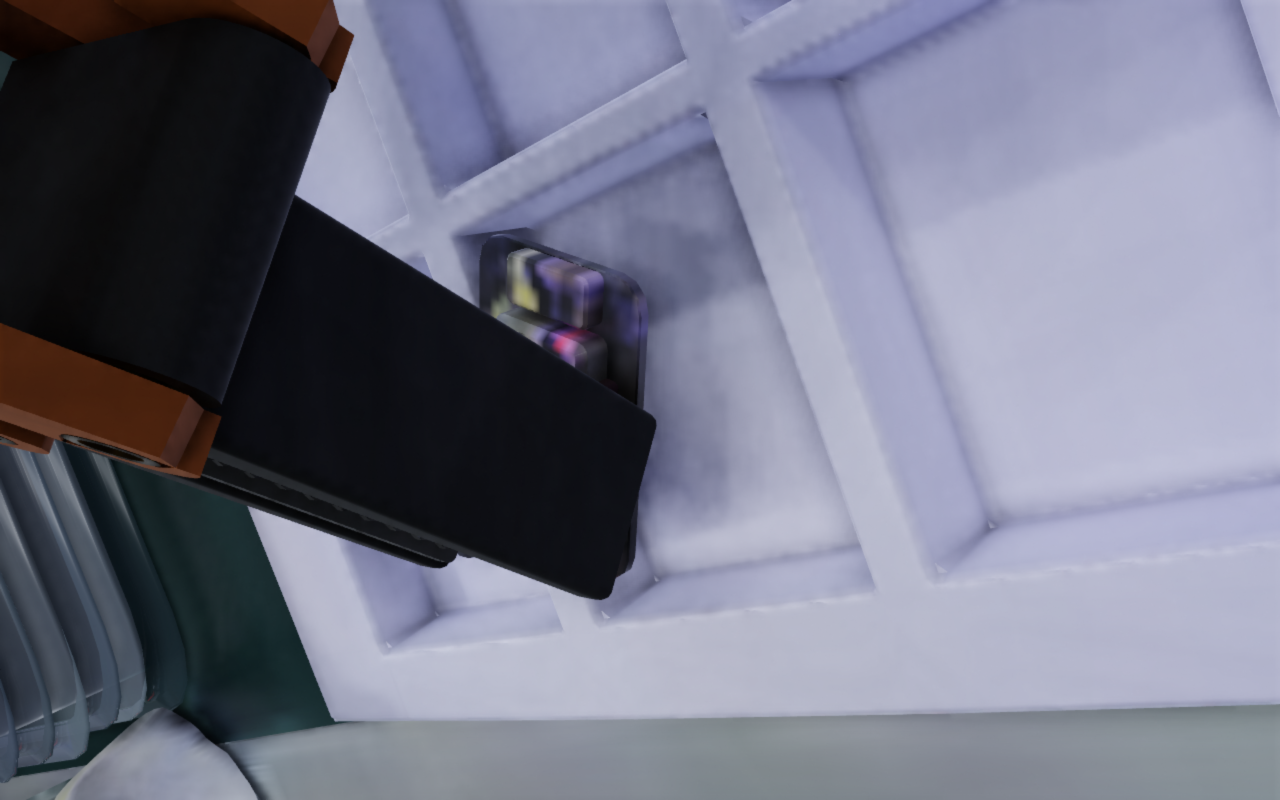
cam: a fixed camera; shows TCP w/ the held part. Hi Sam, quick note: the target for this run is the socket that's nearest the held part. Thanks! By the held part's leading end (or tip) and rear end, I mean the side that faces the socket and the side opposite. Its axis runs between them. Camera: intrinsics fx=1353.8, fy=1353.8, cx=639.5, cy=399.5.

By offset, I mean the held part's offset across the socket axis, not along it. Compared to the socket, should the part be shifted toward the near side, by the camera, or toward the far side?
Toward the near side, 9.9 mm.
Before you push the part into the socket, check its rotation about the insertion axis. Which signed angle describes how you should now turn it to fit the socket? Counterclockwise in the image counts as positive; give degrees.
+31°
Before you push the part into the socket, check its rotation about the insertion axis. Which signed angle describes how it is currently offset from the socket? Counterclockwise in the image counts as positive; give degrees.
-31°
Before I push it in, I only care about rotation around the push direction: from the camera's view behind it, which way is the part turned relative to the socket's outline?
Clockwise
